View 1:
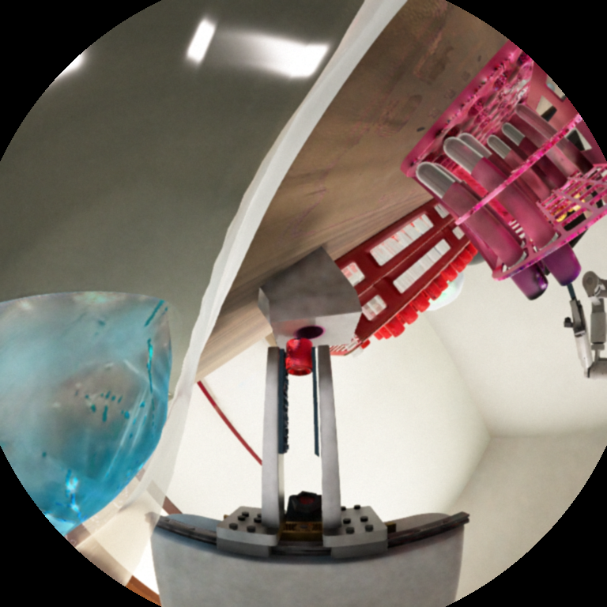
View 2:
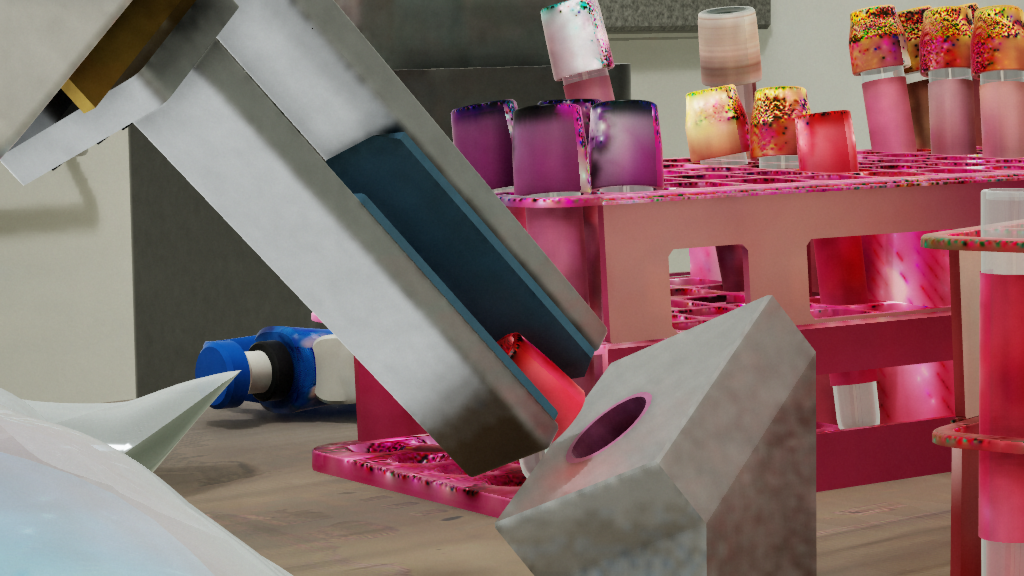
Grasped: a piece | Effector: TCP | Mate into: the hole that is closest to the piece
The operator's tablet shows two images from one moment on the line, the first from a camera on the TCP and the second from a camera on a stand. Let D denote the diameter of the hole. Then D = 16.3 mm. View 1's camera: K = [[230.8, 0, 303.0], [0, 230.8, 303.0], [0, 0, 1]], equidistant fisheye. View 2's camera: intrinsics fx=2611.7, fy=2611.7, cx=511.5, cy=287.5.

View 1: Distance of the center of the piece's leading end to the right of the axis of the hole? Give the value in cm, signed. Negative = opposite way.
-0.64
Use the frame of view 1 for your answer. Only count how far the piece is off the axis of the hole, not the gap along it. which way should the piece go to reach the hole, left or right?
right
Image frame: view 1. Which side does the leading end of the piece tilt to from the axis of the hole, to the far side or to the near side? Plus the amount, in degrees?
far side, 4.9 deg
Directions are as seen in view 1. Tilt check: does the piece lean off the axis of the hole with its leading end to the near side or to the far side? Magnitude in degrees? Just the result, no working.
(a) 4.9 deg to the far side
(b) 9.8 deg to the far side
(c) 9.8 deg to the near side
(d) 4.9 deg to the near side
a
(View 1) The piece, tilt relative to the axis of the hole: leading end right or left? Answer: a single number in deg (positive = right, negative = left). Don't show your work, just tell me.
+6.2
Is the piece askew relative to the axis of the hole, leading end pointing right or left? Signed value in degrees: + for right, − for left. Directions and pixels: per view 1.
+6.2
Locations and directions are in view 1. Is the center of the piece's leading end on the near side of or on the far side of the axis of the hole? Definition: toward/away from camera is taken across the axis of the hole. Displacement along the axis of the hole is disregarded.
near side
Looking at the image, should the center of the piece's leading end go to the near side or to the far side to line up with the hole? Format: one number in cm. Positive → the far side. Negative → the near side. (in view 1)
+0.30
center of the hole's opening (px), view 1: (309, 333)
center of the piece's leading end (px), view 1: (299, 344)
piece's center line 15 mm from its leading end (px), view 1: (299, 369)
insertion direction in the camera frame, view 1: [-0.12, -0.82, 0.56]
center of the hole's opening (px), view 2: (608, 427)
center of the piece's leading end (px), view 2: (556, 422)
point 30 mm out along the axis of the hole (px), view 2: (505, 297)
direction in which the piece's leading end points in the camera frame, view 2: [0.70, 0.67, 0.25]
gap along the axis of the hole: 0.74 cm
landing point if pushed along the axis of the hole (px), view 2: (582, 454)
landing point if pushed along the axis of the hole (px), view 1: (297, 332)
